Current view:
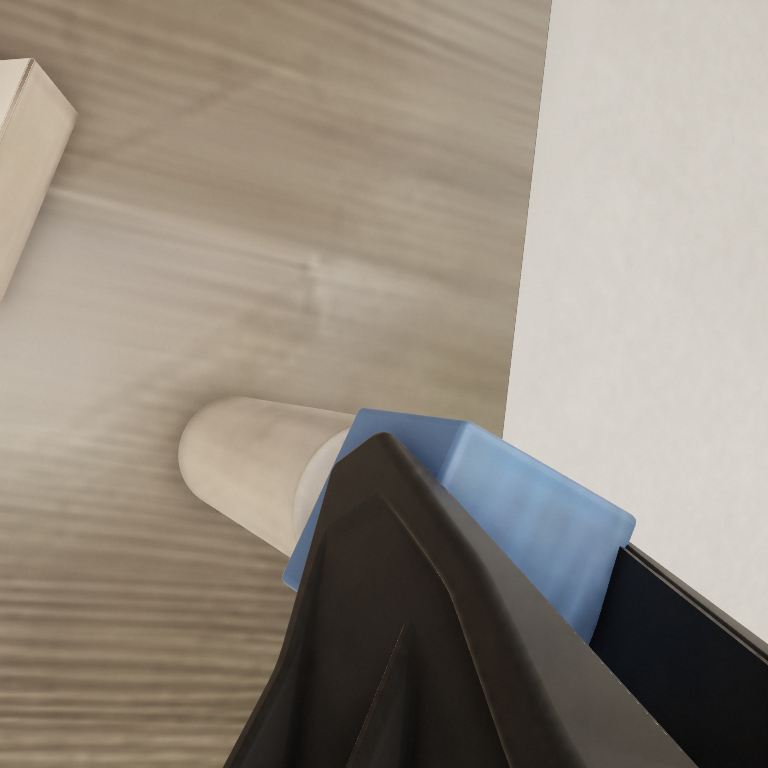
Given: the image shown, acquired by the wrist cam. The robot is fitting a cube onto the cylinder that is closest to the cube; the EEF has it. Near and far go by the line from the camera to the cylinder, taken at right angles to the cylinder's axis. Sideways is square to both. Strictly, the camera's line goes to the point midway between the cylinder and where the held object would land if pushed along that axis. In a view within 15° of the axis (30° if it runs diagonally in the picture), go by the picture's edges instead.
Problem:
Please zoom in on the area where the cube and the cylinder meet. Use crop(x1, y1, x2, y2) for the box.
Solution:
crop(170, 328, 610, 768)
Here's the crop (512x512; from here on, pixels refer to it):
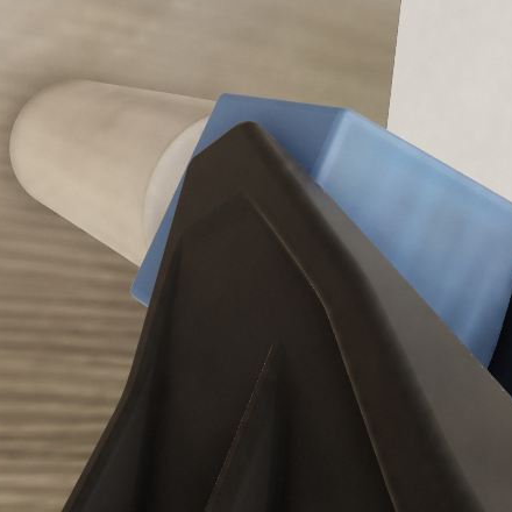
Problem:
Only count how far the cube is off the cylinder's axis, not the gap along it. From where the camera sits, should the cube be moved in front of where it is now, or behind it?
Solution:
behind
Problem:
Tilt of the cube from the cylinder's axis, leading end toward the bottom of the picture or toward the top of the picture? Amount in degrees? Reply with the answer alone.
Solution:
down, 1°
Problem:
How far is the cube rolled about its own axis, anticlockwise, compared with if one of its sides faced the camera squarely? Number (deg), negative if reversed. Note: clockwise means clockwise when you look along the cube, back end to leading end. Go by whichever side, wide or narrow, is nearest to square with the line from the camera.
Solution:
-4
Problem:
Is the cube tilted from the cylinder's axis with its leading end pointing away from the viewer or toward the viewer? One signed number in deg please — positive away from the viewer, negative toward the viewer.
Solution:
-1
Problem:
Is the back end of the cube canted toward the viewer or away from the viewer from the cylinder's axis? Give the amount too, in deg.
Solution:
away, 1°
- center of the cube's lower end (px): (269, 235)
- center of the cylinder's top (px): (242, 208)
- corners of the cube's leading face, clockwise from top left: (220, 89), (394, 184), (315, 373), (125, 294)
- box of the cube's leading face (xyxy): [125, 89, 394, 373]
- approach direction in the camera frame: [-0.43, -0.03, 0.90]
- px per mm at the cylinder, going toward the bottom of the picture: 6.9
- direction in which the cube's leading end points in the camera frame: [-0.45, -0.03, 0.89]
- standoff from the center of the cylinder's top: 17.6 mm
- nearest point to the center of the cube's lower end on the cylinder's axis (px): (300, 230)
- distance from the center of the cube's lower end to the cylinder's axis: 4.5 mm
